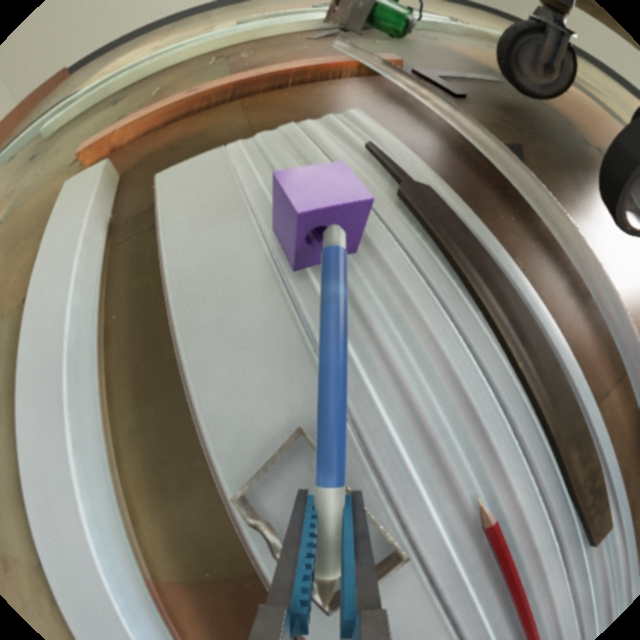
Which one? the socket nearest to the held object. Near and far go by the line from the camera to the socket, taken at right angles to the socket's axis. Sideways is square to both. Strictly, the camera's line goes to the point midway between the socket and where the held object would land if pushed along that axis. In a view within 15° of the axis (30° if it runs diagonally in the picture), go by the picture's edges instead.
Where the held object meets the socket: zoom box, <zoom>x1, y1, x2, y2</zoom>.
<zoom>240, 90, 440, 290</zoom>
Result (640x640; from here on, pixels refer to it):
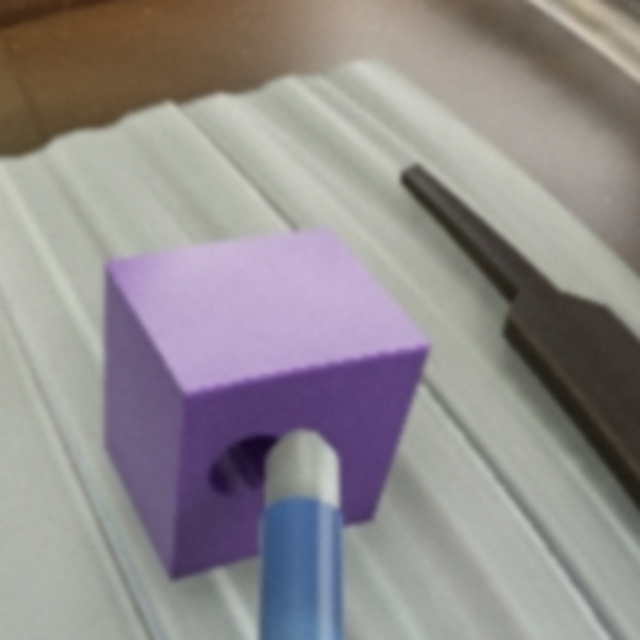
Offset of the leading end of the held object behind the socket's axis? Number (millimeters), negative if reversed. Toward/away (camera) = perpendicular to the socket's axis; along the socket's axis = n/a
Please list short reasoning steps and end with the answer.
Leading end at [302, 441], socket at [247, 465]
Gap along the axis ≈ 12.5 mm
Pushed straight in, it lands at [261, 381]
Its miss has a component of 64.7 px toward the viewer
Scale that way ≈ 4.31 px/mm
Offset = 64.7 / 4.31 = 15.0 mm
Final answer: -15.0
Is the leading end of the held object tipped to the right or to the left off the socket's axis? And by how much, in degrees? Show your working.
Leading end at [302, 441]
20 mm back along its center line: [301, 575]
If it were straight, that would be at [376, 555]
The difference has a component of 74.0 px to the left
At about 8.38 px/mm, that's 74.0 / 8.38 = 8.8 mm
Its rear end leans asin(8.8 / 20) = 26° that way, so its leading end points to the right
Final answer: Right, 26°
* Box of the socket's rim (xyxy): [208, 434, 286, 495]
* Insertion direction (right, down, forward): [-0.42, -0.83, 0.37]
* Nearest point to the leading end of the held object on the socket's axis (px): [283, 525]
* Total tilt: 27°
